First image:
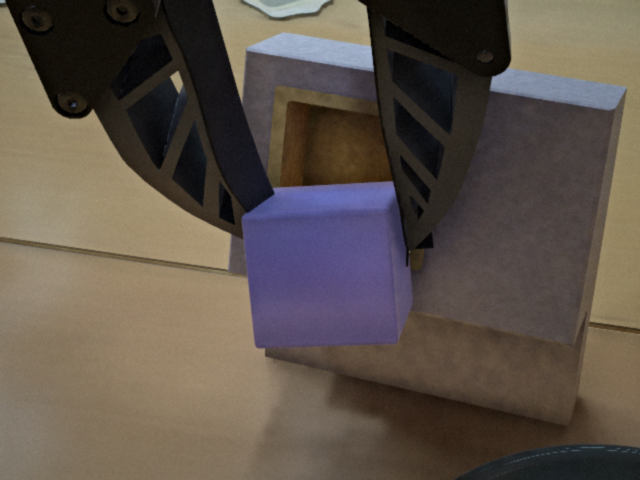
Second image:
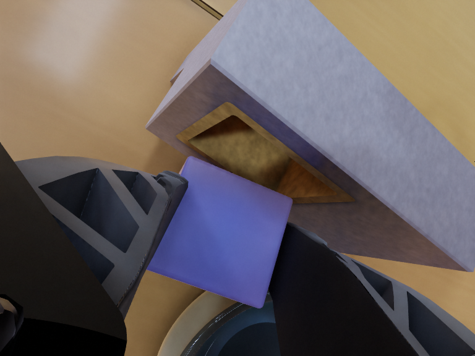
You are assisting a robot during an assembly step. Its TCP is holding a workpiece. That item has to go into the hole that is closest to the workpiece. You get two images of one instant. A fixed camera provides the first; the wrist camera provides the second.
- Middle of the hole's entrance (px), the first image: [348, 178]
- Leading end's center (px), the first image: [342, 246]
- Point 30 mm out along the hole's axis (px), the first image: [305, 214]
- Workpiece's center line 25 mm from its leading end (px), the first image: [322, 275]
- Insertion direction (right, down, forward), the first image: [0.31, -0.28, 0.91]
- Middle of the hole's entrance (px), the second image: [256, 165]
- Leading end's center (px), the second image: [228, 188]
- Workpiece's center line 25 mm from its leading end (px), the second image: [199, 272]
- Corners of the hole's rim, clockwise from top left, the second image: [186, 140], [233, 114], [339, 194], [270, 199]
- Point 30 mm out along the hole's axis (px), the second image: [199, 273]
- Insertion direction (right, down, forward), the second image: [0.45, -0.84, 0.31]
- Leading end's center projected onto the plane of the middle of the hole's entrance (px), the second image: [236, 173]
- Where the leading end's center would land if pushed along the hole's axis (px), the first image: [348, 239]
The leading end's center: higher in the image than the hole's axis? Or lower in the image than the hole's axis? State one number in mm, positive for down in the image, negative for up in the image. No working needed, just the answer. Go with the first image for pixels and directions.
+14.2
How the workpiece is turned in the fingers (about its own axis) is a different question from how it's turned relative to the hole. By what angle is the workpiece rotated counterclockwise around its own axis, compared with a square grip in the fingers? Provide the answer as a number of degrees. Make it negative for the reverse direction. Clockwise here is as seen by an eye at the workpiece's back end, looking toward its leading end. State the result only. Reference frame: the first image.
-1
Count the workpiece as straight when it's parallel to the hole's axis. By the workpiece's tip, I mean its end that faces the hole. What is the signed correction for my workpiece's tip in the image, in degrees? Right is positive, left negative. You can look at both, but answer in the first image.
8°
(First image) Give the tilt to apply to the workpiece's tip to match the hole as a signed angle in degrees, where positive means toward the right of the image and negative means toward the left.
+8°
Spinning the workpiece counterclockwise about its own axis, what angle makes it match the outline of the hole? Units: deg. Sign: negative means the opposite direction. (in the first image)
-12
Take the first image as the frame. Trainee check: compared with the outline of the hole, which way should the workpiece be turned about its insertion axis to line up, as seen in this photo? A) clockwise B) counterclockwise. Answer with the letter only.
A
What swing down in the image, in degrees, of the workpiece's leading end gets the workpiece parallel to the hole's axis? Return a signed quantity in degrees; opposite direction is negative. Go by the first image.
-3
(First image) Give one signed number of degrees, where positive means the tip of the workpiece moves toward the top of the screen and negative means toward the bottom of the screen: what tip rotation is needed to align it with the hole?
3
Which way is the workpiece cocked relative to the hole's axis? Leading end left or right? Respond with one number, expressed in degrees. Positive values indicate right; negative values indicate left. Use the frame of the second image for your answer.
-9
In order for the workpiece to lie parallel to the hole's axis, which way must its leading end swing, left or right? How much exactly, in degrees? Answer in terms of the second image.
Right, 9°
